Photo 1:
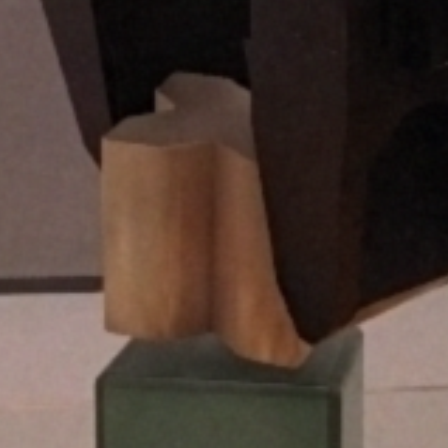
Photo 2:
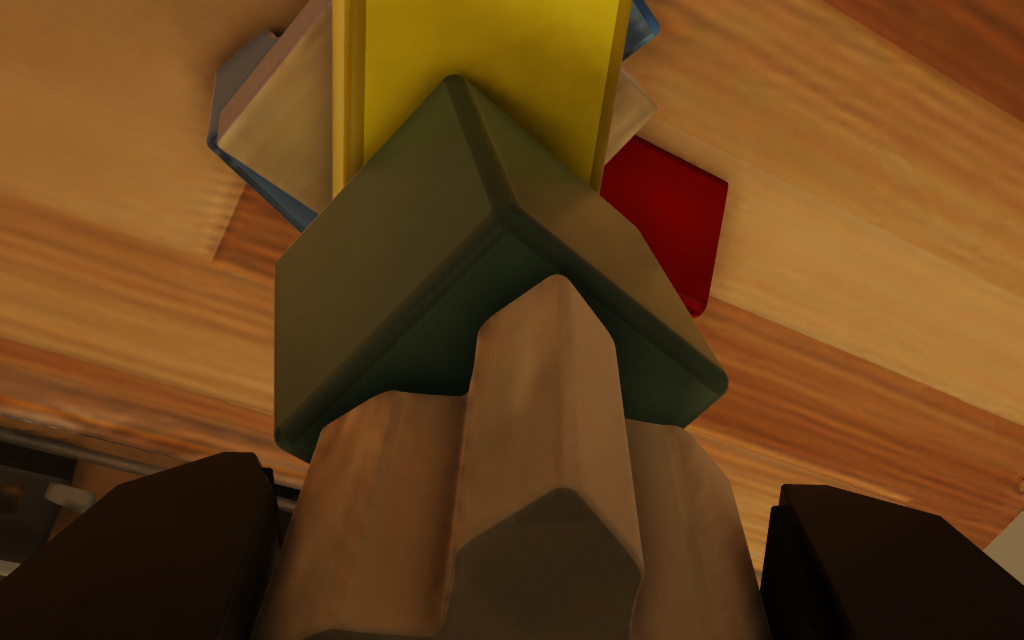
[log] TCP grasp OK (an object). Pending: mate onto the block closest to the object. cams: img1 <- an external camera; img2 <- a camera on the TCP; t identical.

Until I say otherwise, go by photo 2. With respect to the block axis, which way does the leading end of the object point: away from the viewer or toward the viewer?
away
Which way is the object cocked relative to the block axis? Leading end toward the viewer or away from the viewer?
away
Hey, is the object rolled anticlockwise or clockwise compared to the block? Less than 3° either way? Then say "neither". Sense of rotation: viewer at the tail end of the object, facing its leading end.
clockwise
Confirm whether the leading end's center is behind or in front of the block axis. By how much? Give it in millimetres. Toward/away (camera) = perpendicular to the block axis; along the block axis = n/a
0 mm
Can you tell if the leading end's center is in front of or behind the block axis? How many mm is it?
0 mm
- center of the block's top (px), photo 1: x=235, y=346
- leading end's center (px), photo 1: x=232, y=305
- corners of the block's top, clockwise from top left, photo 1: x=146, y=312, x=364, y=321, x=341, y=388, x=91, y=375
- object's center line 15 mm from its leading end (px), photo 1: x=235, y=194
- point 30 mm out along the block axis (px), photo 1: x=232, y=105
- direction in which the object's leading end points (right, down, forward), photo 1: [0.02, 0.92, 0.39]
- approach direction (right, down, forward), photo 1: [0.02, 0.99, 0.16]
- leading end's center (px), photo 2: x=525, y=458
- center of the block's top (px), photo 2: x=512, y=419
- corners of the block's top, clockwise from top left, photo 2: x=507, y=205, x=741, y=391, x=516, y=580, x=265, y=450
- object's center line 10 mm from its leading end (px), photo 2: x=523, y=541
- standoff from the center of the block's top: 5 mm
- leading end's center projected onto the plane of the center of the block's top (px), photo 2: x=513, y=417
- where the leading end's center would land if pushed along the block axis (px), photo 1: x=232, y=347
